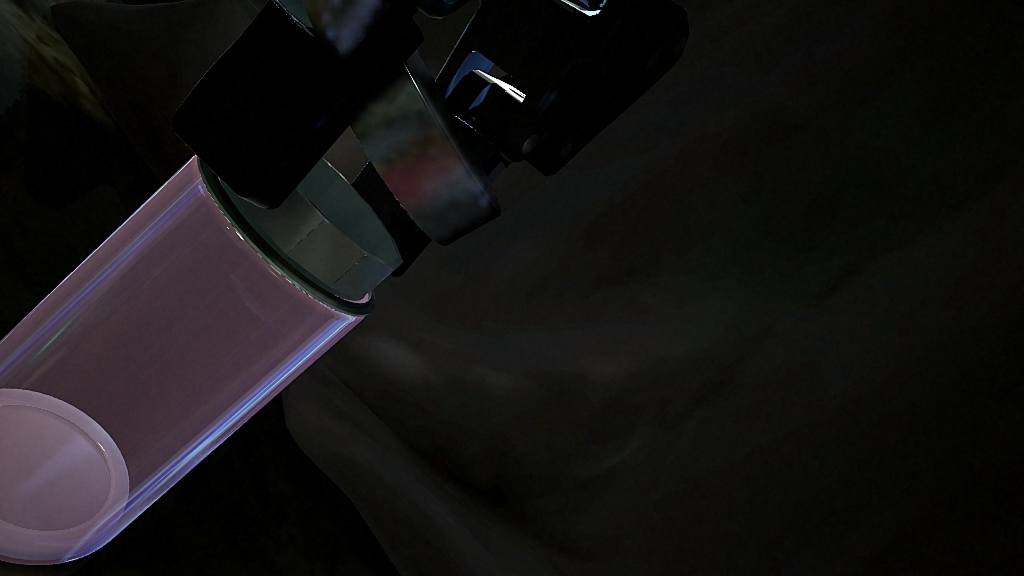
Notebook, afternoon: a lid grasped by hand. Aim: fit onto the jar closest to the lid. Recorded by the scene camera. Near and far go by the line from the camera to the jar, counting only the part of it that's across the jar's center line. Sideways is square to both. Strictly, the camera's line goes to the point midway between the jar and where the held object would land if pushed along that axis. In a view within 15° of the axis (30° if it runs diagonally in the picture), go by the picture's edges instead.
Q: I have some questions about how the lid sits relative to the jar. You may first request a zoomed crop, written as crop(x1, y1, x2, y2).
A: crop(160, 0, 550, 390)
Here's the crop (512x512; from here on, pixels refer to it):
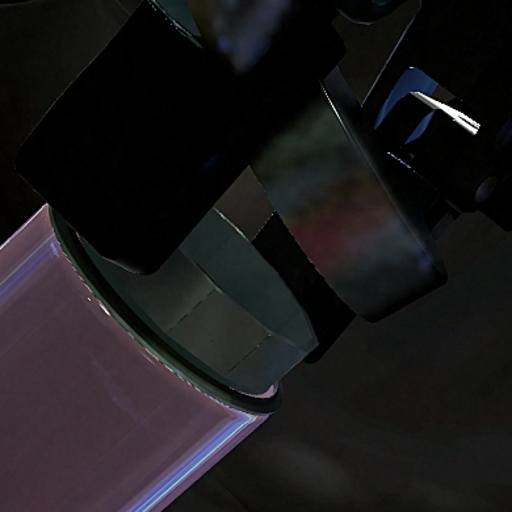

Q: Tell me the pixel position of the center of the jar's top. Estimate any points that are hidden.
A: (229, 255)

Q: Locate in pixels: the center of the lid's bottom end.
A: (300, 192)

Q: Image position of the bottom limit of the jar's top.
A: (318, 347)

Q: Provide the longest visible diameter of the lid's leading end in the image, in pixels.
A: 319 px

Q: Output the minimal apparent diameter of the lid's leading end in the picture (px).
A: 53 px

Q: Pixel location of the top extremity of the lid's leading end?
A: (212, 50)

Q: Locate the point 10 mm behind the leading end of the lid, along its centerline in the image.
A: (359, 156)

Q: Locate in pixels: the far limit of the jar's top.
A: (247, 238)

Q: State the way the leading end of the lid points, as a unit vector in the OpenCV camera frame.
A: [-0.87, 0.48, 0.12]

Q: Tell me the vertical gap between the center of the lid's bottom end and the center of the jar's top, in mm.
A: 14.0 mm

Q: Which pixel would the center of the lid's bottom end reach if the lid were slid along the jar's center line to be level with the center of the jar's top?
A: (229, 256)

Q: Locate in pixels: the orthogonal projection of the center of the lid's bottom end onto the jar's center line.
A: (299, 191)

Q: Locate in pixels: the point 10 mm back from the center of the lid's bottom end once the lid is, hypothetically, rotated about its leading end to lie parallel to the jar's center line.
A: (351, 145)

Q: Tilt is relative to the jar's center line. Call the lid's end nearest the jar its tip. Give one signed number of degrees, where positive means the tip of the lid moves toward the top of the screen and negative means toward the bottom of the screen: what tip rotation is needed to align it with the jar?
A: -11

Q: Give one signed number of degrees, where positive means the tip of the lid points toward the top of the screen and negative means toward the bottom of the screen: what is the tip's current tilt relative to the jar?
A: 11
